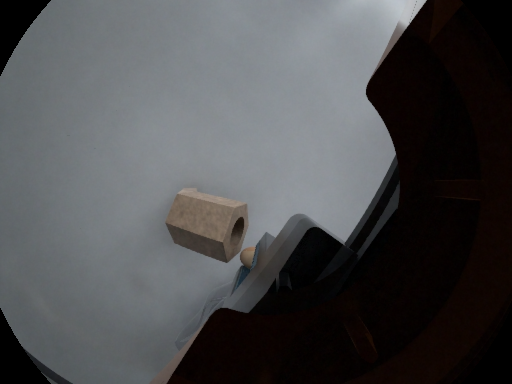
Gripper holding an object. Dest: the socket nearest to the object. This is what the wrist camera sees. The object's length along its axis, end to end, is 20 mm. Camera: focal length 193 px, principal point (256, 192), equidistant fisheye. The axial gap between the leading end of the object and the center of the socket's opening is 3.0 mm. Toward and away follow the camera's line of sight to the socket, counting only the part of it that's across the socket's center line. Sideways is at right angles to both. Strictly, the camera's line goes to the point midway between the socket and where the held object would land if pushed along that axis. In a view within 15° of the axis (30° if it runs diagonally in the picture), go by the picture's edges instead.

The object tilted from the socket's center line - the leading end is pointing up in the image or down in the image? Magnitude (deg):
Up, 0.7°
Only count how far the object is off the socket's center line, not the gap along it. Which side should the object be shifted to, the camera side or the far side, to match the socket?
The camera side, 6 mm.
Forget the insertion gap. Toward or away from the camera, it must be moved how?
Toward the camera
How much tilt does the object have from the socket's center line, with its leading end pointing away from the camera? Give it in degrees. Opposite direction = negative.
2.2
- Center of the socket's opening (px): (237, 232)
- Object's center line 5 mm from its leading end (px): (249, 256)
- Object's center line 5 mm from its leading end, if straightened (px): (249, 256)
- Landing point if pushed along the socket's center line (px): (235, 252)
